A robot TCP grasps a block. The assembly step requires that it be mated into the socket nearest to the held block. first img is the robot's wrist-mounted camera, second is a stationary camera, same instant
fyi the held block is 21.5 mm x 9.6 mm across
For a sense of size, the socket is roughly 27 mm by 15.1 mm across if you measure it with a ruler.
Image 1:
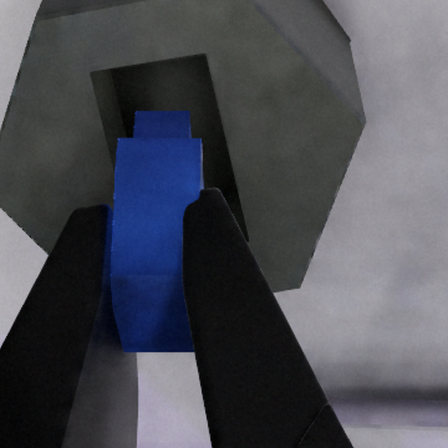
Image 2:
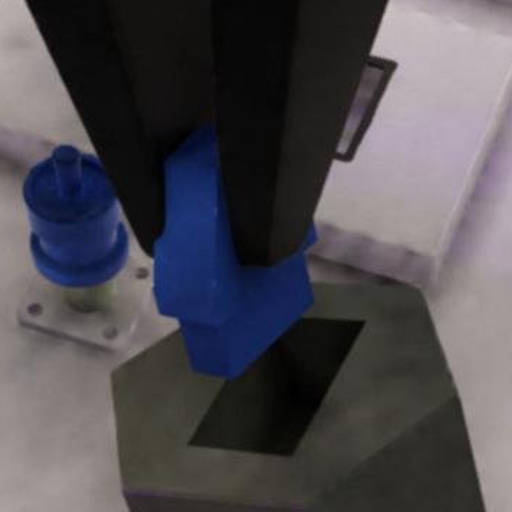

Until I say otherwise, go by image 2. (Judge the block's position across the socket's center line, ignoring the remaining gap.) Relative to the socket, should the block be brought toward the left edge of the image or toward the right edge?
It should be brought toward the right edge.
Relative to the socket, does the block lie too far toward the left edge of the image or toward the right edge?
It lies too far toward the left edge.
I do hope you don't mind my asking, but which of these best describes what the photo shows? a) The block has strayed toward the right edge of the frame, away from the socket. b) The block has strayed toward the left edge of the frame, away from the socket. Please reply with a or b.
b
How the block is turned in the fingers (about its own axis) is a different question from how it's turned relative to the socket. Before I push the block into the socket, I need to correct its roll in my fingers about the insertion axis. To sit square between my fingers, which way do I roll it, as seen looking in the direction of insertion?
Counterclockwise
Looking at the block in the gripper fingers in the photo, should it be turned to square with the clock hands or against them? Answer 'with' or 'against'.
against
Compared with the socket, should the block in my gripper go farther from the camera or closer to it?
It should go farther from the camera.
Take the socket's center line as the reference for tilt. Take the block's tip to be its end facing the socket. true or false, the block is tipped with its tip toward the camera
true
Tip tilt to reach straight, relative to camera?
5° away from the camera.
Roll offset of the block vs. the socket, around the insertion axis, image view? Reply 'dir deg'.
cw 10
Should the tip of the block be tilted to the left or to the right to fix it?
The tip should be tilted to the right.
